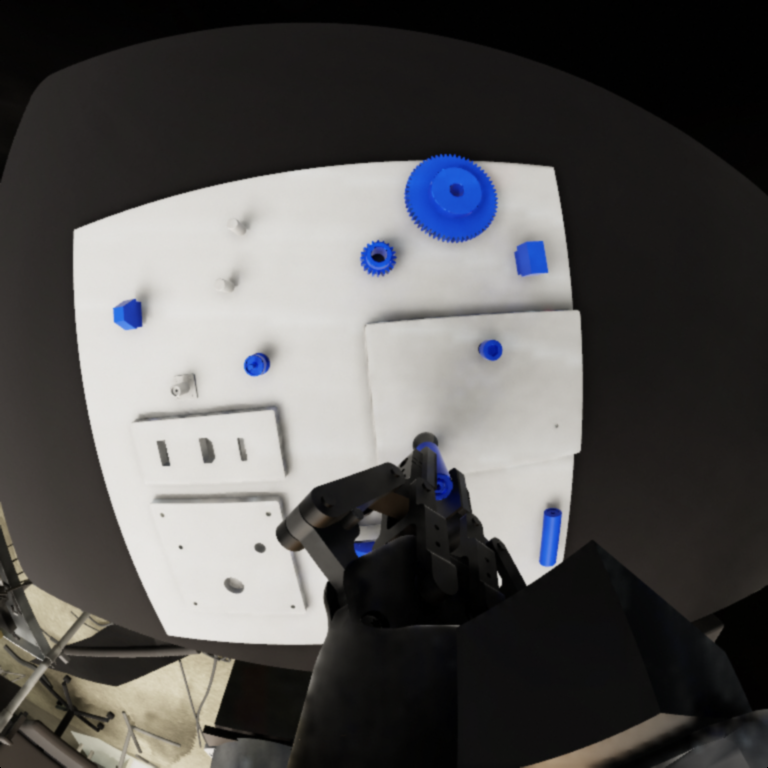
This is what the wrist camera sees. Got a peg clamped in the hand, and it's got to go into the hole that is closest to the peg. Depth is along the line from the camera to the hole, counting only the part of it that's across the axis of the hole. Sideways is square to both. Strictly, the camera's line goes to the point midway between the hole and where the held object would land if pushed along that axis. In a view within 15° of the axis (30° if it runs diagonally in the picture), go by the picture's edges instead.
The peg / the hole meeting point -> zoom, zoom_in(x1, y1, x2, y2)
zoom_in(380, 400, 480, 500)
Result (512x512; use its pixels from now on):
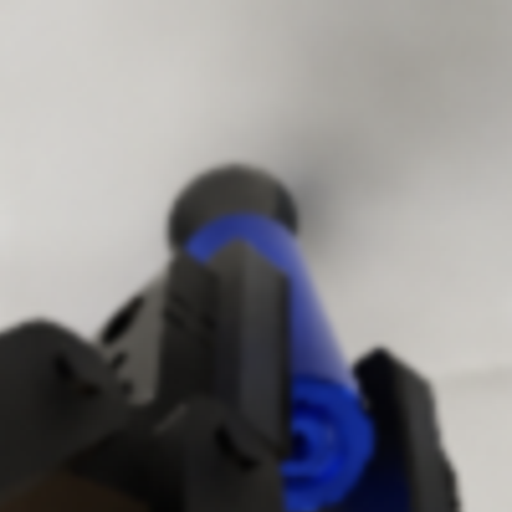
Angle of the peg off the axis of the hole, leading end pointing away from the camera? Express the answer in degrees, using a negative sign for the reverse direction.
-1.5
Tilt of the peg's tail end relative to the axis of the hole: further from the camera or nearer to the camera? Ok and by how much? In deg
1.5° further
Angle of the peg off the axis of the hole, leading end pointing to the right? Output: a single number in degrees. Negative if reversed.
+3.9
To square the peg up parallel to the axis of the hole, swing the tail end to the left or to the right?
right
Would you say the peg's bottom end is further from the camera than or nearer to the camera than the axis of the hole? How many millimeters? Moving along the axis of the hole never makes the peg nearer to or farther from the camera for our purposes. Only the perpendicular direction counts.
4.9 mm further
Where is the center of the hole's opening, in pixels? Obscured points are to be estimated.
[232, 228]
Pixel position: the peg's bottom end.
[240, 271]
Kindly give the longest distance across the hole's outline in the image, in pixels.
132
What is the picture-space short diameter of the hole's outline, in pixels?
121
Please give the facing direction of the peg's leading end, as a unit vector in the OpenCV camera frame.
[-0.01, -0.20, 0.98]
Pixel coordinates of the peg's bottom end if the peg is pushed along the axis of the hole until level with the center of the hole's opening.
[238, 266]
